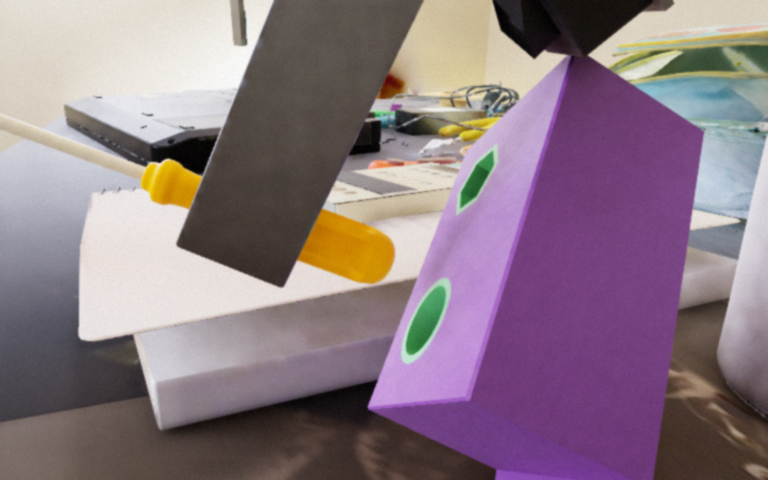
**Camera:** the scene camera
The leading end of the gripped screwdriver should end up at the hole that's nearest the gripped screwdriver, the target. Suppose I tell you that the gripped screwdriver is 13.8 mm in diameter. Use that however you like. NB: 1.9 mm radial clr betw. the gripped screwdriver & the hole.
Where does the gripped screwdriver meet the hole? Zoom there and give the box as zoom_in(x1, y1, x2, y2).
zoom_in(260, 170, 510, 420)
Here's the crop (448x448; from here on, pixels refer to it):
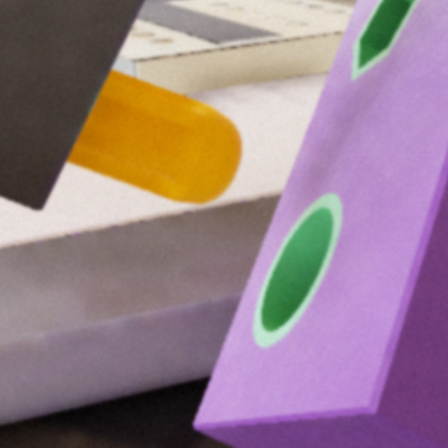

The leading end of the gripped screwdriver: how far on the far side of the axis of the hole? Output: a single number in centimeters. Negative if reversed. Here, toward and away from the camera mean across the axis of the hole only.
+0.92

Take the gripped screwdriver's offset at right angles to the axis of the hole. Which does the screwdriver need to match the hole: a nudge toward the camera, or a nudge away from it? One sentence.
It needs a nudge toward the camera.

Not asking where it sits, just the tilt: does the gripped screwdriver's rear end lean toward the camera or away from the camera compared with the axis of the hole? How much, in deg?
toward, 2°

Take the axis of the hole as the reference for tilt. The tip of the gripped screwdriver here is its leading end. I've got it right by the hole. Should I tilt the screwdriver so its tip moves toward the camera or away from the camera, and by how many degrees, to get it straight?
Tip toward the camera, 2°

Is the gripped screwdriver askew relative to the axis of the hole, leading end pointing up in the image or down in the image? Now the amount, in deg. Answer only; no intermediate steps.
up, 8°

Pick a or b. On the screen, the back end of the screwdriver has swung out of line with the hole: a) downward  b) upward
a
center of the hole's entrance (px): (296, 268)
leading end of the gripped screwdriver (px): (232, 168)
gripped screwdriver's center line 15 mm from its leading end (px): (129, 130)
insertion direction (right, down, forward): [0.87, 0.46, 0.18]
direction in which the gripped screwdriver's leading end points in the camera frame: [0.91, 0.34, 0.22]
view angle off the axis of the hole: 72°
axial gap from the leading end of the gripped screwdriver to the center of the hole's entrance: 1.15 cm
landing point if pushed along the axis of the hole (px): (304, 206)
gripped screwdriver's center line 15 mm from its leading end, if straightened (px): (135, 116)
